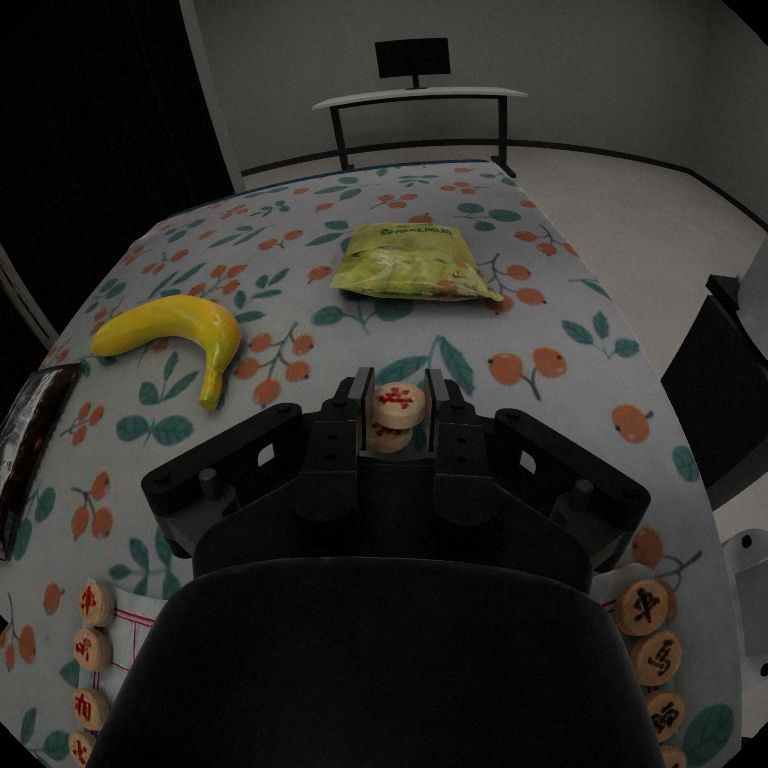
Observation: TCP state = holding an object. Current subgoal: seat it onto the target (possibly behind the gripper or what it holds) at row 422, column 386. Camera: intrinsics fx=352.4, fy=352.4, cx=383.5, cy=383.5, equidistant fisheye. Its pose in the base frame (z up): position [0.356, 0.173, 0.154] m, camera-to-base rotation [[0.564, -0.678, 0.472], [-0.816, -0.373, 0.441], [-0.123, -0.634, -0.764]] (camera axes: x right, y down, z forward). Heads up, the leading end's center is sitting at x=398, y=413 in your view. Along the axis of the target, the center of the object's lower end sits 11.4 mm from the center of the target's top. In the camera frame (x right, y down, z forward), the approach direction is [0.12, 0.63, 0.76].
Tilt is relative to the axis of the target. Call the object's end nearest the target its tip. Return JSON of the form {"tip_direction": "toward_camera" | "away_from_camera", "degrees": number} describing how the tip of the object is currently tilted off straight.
{"tip_direction": "toward_camera", "degrees": 15}

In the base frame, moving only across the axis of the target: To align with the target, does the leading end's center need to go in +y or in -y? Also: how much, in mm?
7.1 mm +y

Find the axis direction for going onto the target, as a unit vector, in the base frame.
[0.00, 0.00, -1.00]

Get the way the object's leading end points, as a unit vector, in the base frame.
[-0.29, -0.07, -0.95]

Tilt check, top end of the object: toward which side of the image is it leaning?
Right

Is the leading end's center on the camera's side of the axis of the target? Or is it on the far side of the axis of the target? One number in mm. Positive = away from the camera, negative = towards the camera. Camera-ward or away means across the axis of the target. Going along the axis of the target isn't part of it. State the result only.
-3.5

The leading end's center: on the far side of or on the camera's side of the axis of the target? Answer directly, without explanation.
Camera's side

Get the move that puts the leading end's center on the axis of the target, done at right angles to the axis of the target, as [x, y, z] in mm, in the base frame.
[-1.8, 7.1, 0.0]
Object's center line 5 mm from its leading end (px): x=398, y=404
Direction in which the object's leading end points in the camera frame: [0.01, 0.83, 0.56]
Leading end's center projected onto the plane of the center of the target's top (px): x=400, y=426
